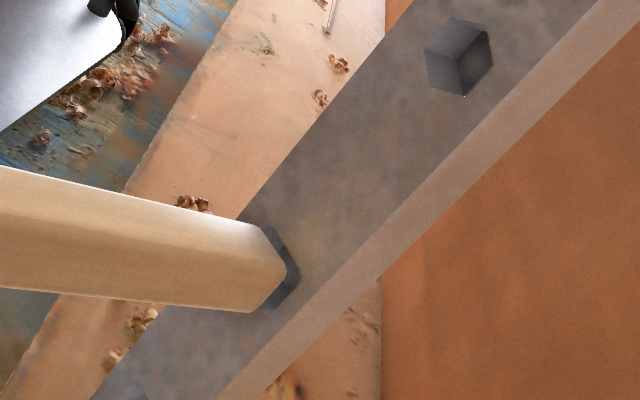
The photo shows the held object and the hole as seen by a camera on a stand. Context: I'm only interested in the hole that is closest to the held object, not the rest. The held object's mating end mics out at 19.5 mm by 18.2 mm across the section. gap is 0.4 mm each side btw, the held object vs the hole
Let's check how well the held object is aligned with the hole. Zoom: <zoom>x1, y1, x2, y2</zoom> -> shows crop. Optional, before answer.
<zoom>50, 50, 370, 370</zoom>
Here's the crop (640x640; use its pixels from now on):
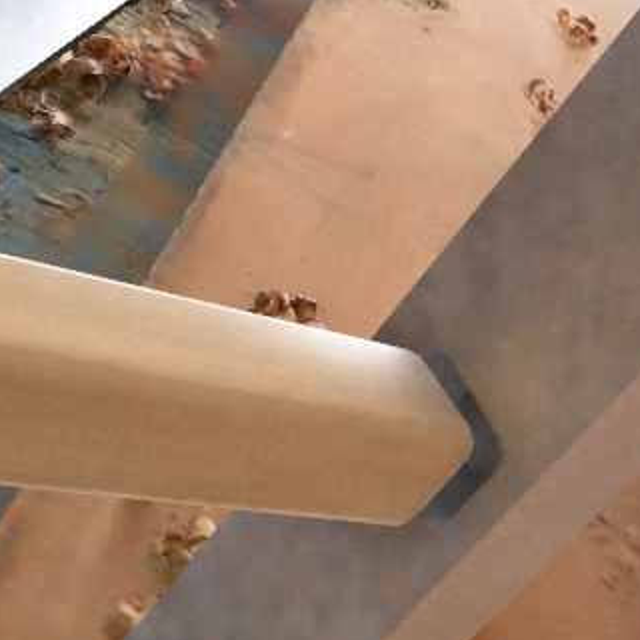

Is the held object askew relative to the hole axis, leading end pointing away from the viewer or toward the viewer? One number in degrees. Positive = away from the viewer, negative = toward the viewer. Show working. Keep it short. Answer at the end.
If it were straight, the held object would be seen about 45° from end-on
It's seen about 40° from end-on
Its rear end leans 45 - 40 = 5° toward the viewer, so its leading end points away from the viewer
=> +5

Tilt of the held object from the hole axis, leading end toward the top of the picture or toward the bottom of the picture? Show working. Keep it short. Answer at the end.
Leading end at (417,439)
50 mm back along its center line: (129,390)
If it were straight, that would be at (102,463)
The difference has a component of 70.7 px toward the top of the picture
At about 9.01 px/mm, that's 70.7 / 9.01 = 7.8 mm
Its rear end leans asin(7.8 / 50) = 9° that way, so its leading end points toward the bottom of the picture
=> Down

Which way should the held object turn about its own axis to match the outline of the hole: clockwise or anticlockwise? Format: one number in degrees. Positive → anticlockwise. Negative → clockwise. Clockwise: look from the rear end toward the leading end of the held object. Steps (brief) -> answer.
Across its leading end, its midline runs from (380,480) to (454,396)
Matched to the hole, that would run from (378,475) to (457,401)
So it's rolled about 6° anticlockwise
=> -6

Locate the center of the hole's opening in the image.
(435,439)

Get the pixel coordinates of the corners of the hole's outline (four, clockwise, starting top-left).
(438,340), (510,455), (432,538), (366,424)

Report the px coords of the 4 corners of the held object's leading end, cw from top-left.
(422,351), (487,444), (411,528), (351,434)

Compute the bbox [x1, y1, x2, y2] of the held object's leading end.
[351, 351, 487, 528]

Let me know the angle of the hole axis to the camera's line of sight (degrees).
44°

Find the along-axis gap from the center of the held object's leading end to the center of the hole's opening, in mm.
3.7 mm

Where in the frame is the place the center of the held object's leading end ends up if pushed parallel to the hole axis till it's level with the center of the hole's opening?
(435,437)

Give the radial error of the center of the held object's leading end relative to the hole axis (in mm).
0.3 mm
